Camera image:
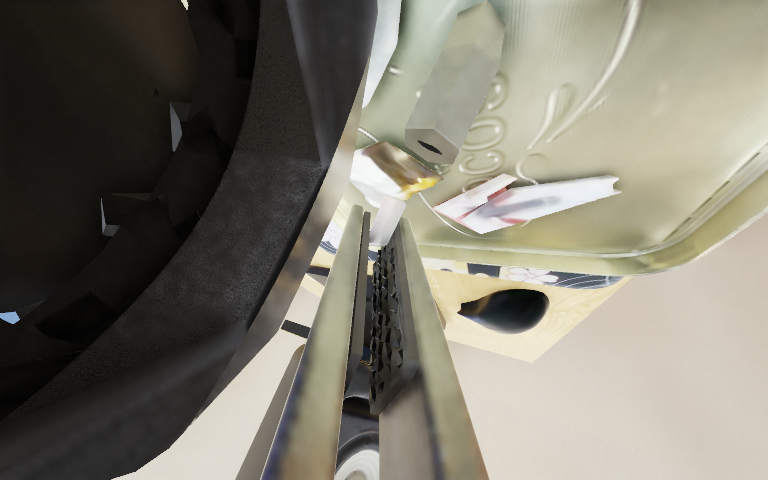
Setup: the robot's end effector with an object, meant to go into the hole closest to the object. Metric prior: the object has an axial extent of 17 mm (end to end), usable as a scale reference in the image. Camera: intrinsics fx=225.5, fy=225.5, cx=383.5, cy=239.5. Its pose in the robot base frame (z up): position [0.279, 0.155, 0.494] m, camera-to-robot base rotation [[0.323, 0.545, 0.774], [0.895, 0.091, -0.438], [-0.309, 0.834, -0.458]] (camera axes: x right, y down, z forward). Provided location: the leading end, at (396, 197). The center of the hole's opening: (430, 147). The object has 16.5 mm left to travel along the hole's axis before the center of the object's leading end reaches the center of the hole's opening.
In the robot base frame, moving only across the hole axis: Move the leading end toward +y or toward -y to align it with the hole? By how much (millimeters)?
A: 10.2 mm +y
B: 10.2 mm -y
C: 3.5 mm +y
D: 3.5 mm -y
C

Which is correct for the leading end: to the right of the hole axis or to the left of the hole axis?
Left

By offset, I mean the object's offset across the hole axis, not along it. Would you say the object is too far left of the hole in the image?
Yes

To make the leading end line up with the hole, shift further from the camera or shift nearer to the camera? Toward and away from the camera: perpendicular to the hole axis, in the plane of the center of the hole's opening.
Nearer

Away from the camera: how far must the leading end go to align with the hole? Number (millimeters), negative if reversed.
-3.2

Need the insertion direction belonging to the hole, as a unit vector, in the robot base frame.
[-0.32, 0.29, -0.90]

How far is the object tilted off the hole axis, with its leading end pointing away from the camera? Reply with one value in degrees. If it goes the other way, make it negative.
-14

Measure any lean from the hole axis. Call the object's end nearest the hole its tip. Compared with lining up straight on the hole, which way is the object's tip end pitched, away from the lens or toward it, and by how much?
Toward the lens, 14°

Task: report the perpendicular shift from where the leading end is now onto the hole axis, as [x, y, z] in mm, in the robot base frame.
[-1.1, 3.5, 1.5]
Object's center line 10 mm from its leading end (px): (383, 227)
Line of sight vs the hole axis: 63 deg
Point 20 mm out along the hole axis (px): (400, 209)
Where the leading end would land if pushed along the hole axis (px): (420, 148)
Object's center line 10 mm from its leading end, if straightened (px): (382, 227)
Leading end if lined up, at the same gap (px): (405, 199)
